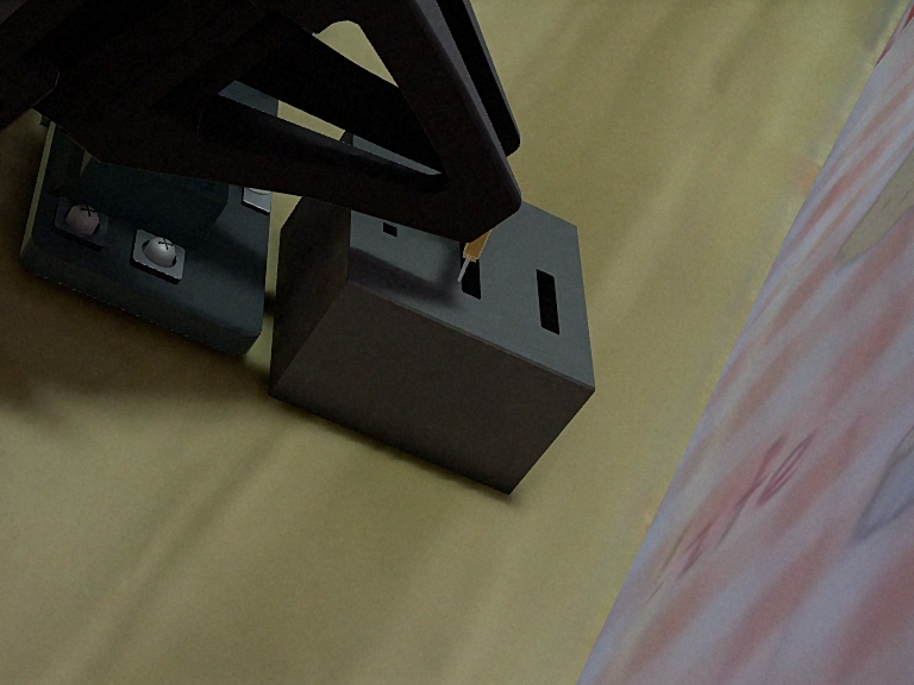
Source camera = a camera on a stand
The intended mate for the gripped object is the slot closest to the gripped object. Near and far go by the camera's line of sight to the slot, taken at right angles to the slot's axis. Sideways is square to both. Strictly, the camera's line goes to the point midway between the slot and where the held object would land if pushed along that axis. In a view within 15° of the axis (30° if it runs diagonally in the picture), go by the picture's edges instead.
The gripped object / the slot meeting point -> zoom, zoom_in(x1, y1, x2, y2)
zoom_in(390, 220, 510, 340)
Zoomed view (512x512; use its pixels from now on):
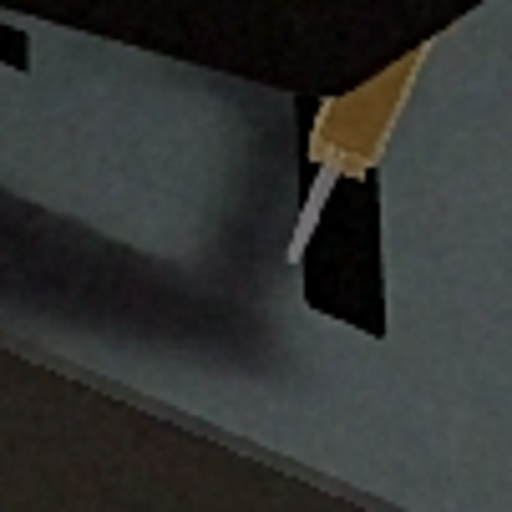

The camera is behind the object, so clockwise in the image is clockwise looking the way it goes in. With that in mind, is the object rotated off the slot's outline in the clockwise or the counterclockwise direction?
It's rotated off in the clockwise direction.

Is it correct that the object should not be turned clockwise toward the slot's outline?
Yes

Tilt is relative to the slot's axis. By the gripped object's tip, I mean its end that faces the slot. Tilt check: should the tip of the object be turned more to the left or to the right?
left

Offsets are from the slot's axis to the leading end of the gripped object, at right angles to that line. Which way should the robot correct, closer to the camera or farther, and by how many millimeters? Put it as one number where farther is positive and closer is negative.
+2.9 mm

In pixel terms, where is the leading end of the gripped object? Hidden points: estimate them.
[319, 182]

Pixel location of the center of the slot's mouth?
[339, 196]

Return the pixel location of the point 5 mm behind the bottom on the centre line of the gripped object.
[357, 100]

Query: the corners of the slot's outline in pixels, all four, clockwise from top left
[294, 56], [373, 92], [386, 341], [304, 304]

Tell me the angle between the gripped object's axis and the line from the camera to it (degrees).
56.0

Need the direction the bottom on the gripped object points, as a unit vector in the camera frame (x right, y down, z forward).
[-0.34, 0.73, 0.59]

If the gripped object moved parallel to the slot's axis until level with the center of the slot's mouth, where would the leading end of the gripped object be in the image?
[301, 207]
